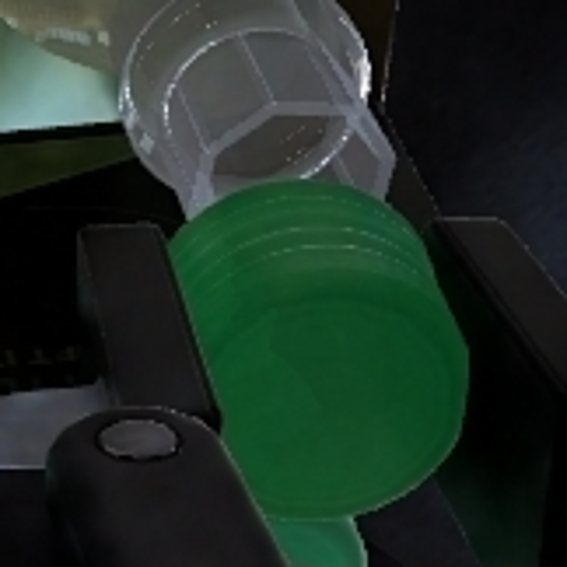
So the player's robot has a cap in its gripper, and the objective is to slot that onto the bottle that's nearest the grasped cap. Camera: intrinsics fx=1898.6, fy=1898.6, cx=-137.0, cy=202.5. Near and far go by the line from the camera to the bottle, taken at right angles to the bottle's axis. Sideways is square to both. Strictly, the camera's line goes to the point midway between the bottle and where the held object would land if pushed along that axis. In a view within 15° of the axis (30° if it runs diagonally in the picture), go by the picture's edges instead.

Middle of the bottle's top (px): [291, 188]
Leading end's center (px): [284, 294]
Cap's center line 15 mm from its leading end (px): [315, 388]
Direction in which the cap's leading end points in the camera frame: [0.02, -0.48, 0.88]
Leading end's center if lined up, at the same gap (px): [329, 265]
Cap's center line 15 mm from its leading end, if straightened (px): [332, 401]
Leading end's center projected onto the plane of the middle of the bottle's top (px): [249, 215]

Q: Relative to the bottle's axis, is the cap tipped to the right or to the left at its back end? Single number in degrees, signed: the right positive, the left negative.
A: -3

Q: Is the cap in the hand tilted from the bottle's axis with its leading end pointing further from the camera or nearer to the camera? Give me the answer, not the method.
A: Further

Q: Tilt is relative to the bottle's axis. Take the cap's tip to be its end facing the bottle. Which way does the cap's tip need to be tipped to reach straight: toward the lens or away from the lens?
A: Toward the lens, by 8°.

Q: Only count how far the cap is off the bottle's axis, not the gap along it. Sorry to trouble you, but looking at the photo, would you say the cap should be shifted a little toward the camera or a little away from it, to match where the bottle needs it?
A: toward

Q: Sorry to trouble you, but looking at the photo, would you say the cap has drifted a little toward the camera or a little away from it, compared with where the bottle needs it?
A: away
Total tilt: 8°
